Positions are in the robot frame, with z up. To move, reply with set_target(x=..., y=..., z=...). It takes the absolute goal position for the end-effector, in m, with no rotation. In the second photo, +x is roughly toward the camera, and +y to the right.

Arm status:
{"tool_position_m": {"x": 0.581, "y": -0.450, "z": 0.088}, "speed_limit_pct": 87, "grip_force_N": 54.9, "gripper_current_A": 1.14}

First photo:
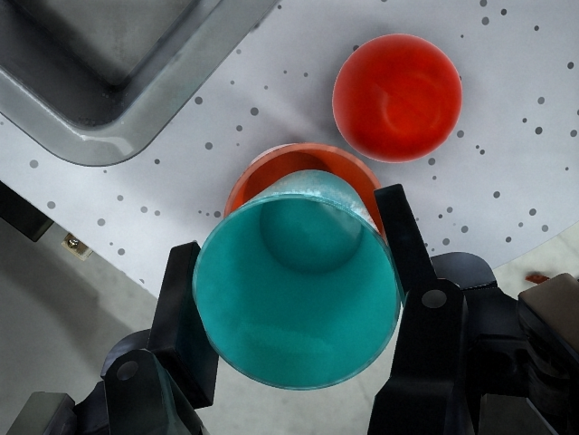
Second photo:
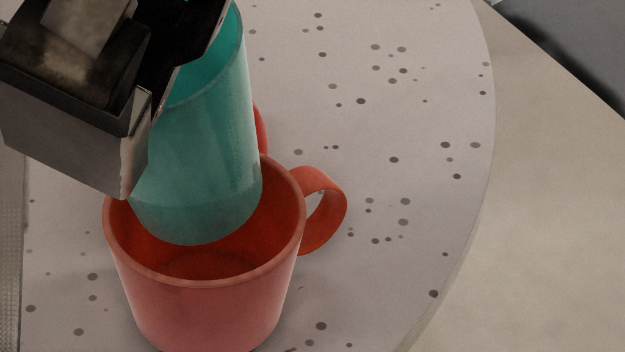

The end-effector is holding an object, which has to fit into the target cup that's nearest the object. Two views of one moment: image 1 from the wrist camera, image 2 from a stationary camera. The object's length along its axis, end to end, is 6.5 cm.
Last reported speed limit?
87%
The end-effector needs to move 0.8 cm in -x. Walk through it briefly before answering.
Now at {"x": 0.581, "y": -0.450, "z": 0.088}
Move by {"x": -0.008, "y": 0.000, "z": 0.000}
x: 0.581 - 0.008 = 0.573
y: -0.450 + 0.000 = -0.450
z: 0.088 + 0.000 = 0.088
Final answer: set_target(x=0.573, y=-0.450, z=0.088)
